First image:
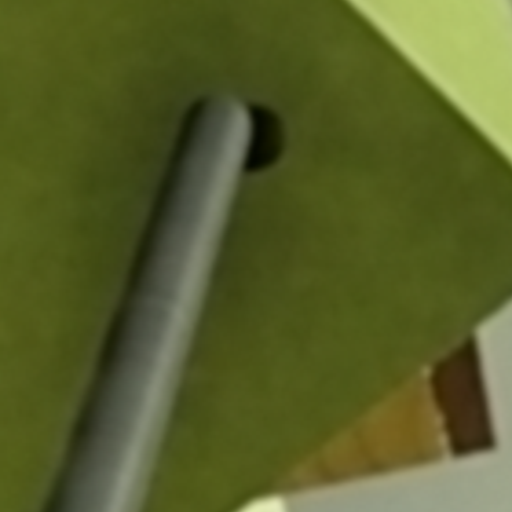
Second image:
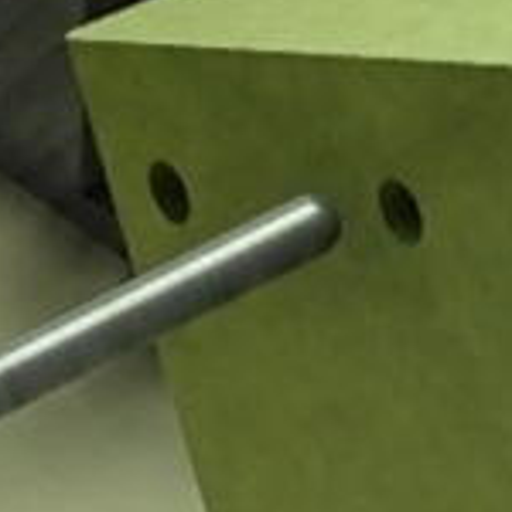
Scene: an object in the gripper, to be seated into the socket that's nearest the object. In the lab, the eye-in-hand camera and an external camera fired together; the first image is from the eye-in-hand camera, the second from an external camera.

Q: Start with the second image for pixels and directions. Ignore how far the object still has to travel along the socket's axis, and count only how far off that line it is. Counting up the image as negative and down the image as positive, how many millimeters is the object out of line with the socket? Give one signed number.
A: -2 mm
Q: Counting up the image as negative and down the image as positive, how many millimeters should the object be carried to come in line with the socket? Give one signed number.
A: +2 mm
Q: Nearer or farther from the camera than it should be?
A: farther
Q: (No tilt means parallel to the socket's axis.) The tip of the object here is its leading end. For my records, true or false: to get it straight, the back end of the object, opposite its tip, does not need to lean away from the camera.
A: True
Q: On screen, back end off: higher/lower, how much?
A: Lower, 3°
